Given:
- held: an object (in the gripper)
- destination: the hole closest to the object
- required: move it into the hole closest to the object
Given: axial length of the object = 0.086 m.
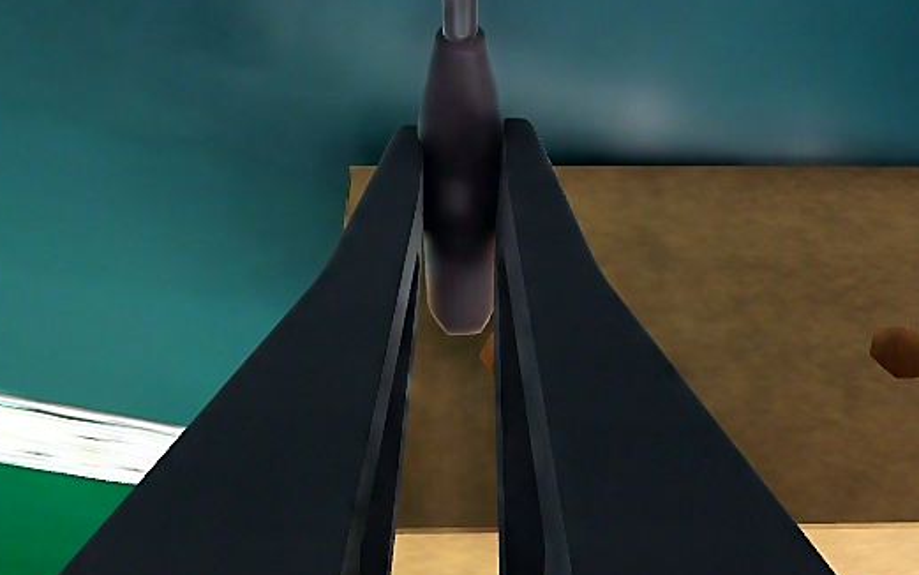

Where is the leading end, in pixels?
[462, 315]

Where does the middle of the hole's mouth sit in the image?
[513, 354]

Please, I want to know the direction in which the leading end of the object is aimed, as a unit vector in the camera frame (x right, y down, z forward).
[-0.03, 0.61, 0.79]

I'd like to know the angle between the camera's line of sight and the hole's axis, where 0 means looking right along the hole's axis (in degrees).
33.4°

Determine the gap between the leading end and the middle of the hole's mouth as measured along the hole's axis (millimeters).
11.0 mm

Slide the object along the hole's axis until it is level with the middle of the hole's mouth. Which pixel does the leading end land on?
[463, 355]

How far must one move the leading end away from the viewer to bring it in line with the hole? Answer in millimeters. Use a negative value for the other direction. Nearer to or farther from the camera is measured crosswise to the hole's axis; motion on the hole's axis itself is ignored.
0.5

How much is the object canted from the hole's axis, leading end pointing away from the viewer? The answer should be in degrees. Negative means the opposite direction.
0.2

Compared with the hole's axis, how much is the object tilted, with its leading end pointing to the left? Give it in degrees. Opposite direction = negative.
0.5
